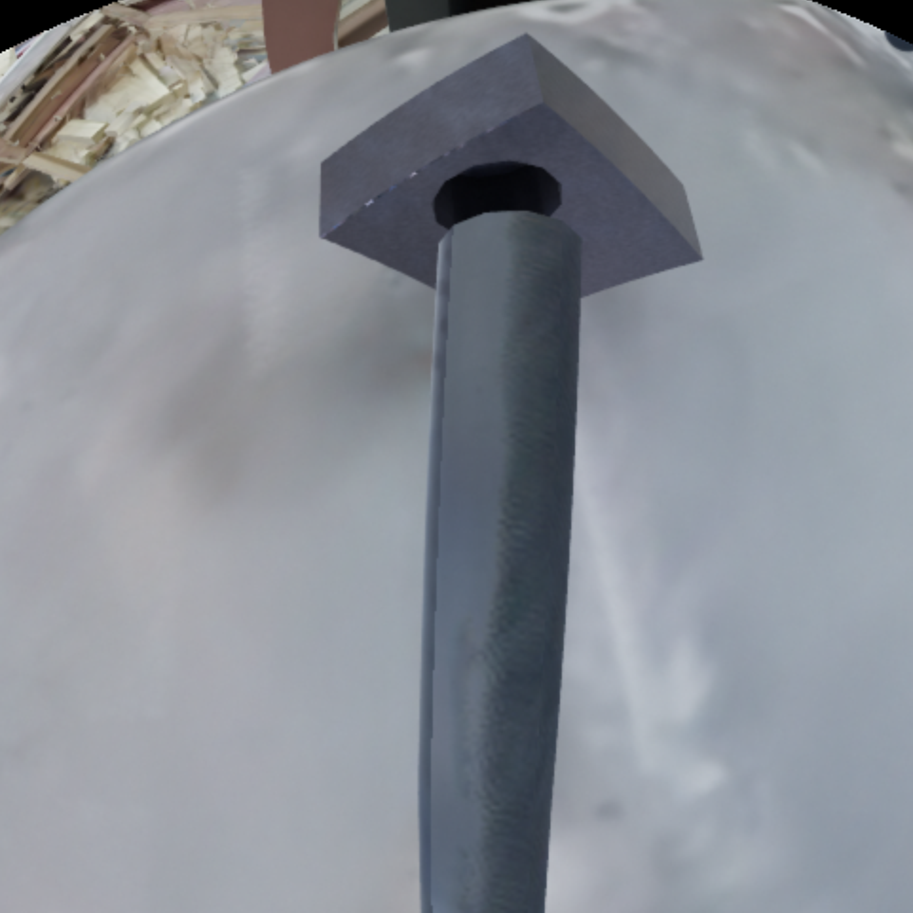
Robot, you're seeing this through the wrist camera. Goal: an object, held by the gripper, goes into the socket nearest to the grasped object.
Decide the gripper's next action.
Swing the object's tail end 6° right and 6° closer to the camera, pivoting on its leading end. Move the object 2.1 mm left and 19.1 mm farther from the camera. Then guide it straight in.
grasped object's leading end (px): (510, 246)
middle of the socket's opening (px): (496, 201)
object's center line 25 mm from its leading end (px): (507, 320)
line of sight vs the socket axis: 46°
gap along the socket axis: 37.3 mm
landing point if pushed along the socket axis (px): (498, 161)
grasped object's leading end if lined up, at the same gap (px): (506, 285)
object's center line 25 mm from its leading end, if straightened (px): (518, 315)
